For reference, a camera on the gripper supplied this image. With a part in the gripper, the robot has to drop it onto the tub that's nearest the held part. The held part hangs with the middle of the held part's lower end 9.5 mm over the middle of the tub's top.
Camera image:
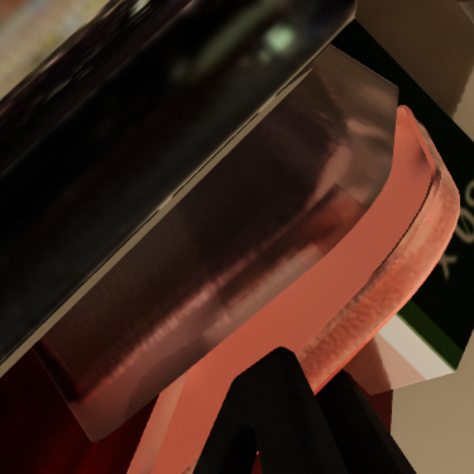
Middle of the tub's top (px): [261, 238]
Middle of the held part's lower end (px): [280, 275]
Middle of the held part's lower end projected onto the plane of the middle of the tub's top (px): [255, 250]
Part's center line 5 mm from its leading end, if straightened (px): [294, 288]
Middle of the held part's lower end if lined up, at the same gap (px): [286, 262]

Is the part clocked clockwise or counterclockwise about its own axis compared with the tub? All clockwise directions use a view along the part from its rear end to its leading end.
Clockwise

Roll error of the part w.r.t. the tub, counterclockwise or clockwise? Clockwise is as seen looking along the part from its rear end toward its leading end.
Clockwise

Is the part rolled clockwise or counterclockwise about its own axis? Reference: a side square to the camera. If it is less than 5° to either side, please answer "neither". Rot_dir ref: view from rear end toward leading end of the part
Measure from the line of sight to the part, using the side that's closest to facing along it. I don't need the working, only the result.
Counterclockwise

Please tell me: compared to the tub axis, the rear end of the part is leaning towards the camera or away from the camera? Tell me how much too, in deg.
1° towards

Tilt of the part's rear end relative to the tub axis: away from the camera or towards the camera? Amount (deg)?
1° towards

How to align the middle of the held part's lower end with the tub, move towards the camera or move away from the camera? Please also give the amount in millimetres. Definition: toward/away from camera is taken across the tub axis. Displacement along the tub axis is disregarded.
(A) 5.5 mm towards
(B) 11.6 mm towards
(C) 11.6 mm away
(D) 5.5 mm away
D

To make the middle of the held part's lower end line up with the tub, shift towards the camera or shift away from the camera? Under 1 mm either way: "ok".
Away
